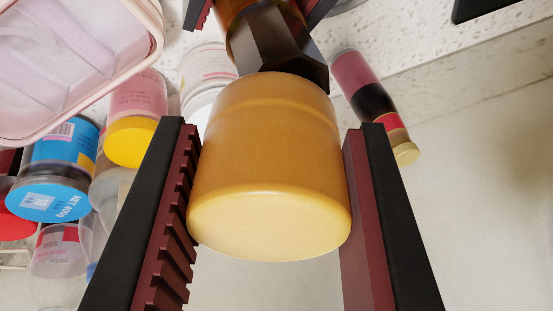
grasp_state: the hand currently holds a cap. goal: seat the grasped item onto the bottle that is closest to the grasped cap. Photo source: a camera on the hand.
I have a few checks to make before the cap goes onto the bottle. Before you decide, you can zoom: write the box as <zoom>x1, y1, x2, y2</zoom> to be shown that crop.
<zoom>100, 0, 410, 310</zoom>
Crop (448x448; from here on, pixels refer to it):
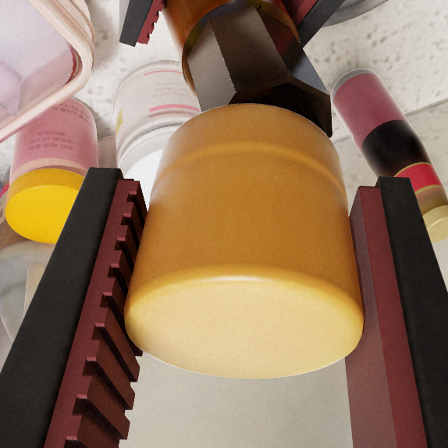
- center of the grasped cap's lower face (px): (250, 176)
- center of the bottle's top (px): (273, 135)
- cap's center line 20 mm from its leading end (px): (246, 267)
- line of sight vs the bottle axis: 43°
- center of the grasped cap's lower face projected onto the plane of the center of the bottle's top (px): (233, 125)
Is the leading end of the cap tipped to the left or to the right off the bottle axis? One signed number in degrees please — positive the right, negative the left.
15
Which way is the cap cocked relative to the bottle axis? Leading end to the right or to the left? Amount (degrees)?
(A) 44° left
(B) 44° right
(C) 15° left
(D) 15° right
D
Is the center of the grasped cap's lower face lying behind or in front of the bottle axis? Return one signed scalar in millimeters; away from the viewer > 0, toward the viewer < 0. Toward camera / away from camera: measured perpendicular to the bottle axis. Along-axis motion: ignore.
-6
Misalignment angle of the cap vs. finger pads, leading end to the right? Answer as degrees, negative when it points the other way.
0
